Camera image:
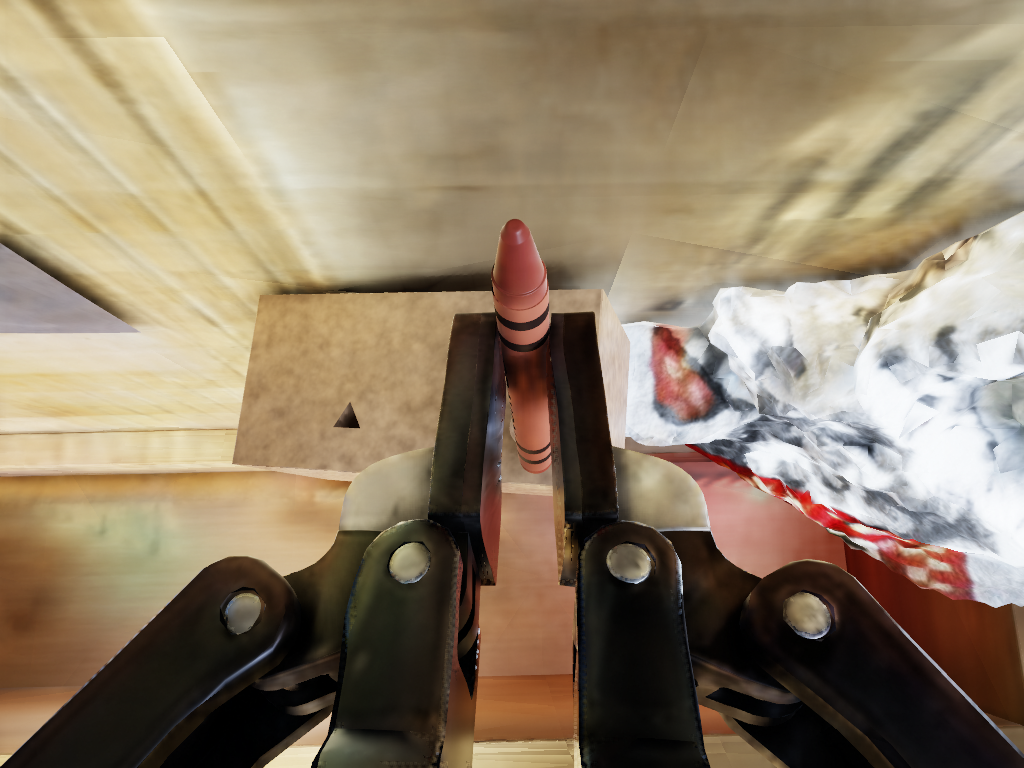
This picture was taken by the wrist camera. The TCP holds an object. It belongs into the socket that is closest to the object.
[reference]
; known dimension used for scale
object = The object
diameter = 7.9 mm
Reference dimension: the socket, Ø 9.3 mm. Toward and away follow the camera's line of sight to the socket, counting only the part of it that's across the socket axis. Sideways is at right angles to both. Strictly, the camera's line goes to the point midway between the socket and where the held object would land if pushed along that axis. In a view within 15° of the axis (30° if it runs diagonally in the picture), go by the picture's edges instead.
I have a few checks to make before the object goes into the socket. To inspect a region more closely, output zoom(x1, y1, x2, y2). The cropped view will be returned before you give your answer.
zoom(460, 390, 630, 560)
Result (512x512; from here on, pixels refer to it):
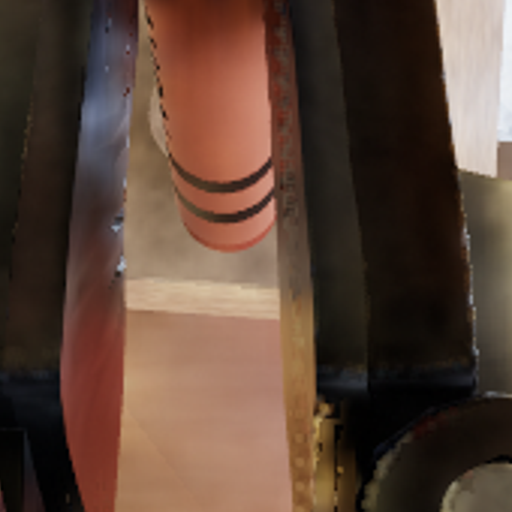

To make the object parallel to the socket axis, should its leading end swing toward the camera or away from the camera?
Toward

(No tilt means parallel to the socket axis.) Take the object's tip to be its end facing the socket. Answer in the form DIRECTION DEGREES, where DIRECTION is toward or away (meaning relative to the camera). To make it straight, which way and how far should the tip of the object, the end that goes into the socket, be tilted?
toward 6

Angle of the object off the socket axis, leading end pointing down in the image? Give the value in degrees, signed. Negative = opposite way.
17

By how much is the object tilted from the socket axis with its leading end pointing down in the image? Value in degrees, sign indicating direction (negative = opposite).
17

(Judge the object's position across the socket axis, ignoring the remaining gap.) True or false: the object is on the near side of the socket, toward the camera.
True

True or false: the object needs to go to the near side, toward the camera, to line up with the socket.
False
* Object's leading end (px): [228, 208]
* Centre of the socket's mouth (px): [205, 110]
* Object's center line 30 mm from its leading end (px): [214, 53]
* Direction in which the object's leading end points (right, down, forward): [0.06, 0.43, 0.90]
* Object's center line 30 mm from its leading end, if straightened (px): [106, 154]
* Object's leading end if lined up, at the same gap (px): [193, 103]
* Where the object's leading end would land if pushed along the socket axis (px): [240, 213]
